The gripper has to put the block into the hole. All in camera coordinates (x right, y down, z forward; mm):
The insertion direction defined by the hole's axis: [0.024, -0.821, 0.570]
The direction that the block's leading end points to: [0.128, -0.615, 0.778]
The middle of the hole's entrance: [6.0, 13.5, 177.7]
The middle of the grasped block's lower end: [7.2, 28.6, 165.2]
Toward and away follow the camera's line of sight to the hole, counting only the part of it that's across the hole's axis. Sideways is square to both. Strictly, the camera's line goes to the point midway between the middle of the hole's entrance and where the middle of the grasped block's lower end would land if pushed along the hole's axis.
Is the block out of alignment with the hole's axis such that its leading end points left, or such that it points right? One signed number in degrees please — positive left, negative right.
-6

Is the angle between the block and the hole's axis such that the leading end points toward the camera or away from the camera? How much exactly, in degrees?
away, 17°

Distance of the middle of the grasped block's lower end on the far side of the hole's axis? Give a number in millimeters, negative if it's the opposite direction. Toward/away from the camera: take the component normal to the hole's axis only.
-1.6

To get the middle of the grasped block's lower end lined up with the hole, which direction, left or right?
left
